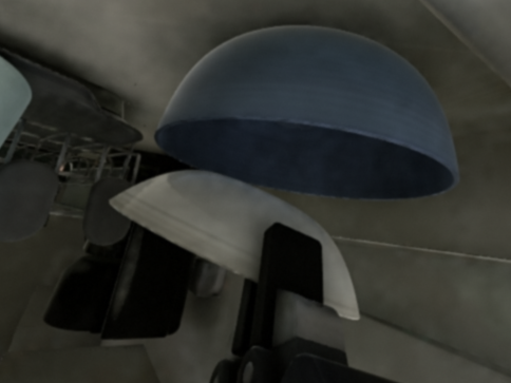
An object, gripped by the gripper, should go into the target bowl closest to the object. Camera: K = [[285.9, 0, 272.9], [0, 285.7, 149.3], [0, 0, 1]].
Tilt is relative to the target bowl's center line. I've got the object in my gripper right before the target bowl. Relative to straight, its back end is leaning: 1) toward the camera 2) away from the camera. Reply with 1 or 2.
1
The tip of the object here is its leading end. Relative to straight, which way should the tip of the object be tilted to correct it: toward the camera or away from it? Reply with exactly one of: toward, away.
toward
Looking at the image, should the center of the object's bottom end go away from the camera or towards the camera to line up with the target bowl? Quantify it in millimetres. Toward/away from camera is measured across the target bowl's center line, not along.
Unclear from this view: somewhere between 2.0 mm away and 15.0 mm away. A closer look or another angle would help.
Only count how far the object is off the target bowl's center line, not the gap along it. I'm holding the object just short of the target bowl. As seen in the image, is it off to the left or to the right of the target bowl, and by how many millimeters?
To the left, 19.6 mm
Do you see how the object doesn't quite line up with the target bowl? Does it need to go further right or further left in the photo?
It needs to go further right.
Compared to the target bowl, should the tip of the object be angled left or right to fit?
Left.
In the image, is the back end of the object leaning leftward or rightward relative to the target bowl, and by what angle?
Leftward, 14°
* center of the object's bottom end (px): [259, 198]
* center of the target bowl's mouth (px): [296, 173]
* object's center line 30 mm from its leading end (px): [237, 248]
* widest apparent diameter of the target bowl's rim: 297 px
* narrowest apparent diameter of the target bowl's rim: 69 px
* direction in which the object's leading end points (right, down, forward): [0.40, -0.86, 0.31]
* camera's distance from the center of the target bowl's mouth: 17.9 cm
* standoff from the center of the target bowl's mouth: 19.7 mm
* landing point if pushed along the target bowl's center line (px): [265, 166]
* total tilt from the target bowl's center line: 15°
